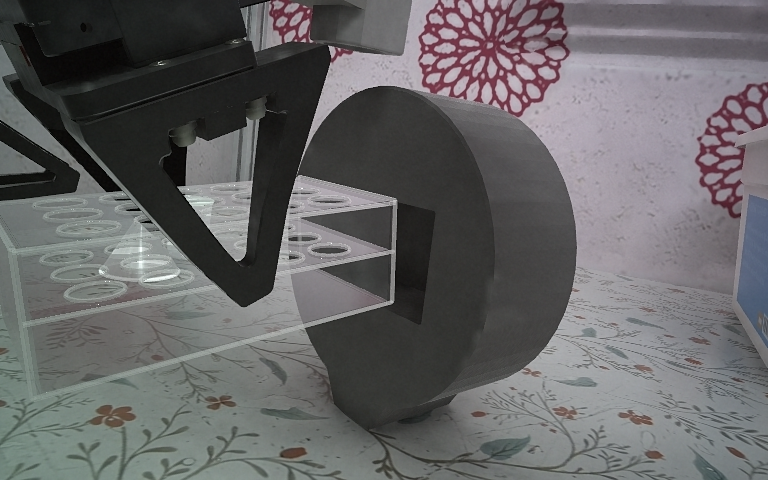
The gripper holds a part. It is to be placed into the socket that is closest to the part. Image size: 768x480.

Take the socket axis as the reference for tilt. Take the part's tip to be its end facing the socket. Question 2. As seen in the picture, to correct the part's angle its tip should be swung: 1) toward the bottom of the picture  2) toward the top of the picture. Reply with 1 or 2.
1

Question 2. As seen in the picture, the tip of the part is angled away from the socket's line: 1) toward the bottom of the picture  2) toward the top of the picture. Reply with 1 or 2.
2

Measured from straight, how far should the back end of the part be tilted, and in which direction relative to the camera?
2°, toward the camera

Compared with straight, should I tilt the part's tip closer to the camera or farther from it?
Farther from the camera.

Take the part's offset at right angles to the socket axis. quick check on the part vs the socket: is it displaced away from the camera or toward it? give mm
away from the camera, 12.1 mm

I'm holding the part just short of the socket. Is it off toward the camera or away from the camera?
It's off away from the camera.

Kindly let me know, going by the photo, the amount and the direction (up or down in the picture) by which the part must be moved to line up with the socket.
Down, 6.8 mm

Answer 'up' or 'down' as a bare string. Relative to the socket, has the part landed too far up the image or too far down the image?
up

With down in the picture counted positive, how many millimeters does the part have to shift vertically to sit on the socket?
6.8 mm
